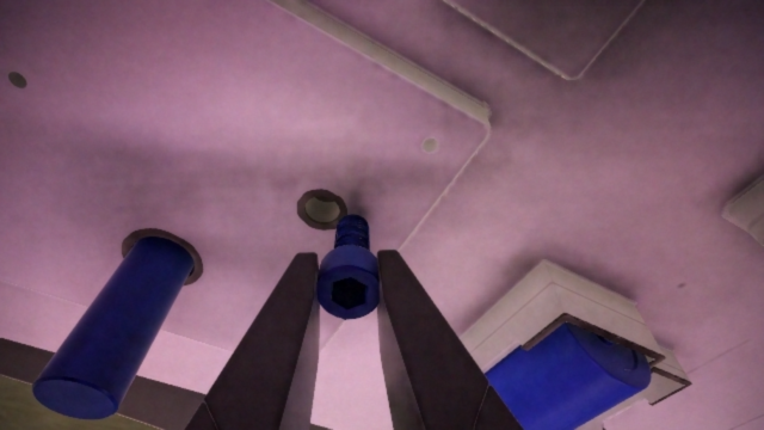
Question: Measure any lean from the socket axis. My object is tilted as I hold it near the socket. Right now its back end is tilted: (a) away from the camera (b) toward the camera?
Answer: b
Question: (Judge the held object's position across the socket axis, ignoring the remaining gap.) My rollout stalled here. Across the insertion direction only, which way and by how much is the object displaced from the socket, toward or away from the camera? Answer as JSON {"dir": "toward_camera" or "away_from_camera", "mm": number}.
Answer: {"dir": "away_from_camera", "mm": 2.5}
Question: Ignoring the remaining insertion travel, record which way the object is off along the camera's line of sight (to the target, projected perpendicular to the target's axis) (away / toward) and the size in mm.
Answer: Away, 2.5 mm
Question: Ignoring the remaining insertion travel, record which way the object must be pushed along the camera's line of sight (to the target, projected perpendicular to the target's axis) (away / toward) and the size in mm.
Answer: Toward, 2.5 mm
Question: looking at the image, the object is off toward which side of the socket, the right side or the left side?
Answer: the right side
